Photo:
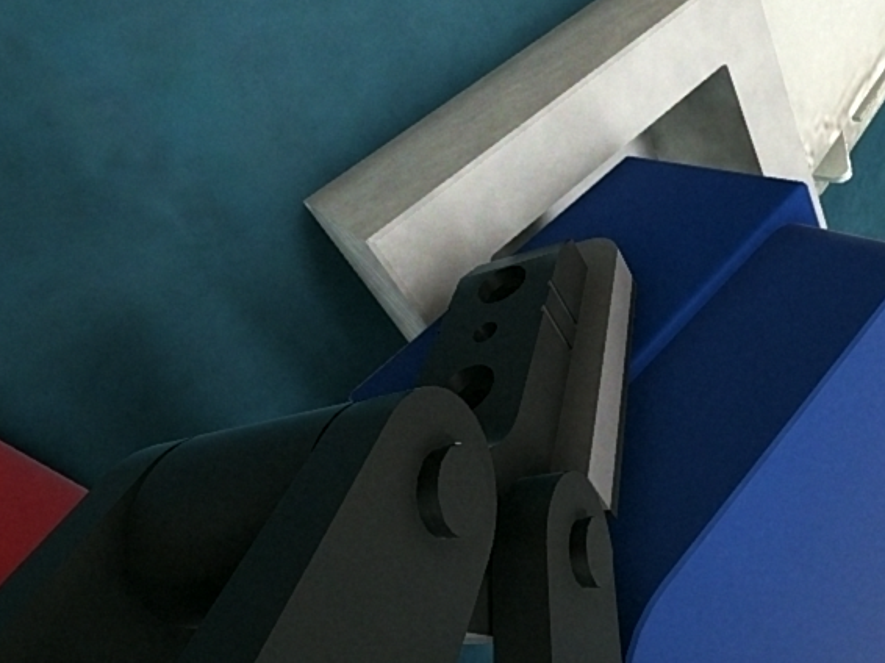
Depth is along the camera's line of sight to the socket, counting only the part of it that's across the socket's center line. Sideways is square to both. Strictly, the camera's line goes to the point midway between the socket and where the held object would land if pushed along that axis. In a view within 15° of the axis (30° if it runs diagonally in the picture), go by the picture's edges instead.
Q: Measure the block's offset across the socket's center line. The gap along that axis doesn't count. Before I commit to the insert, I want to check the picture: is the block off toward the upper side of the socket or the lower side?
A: It's off toward the lower side in the picture.
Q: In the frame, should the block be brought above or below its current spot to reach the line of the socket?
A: Above
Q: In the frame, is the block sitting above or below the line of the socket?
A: Below
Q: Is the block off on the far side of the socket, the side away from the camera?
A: No
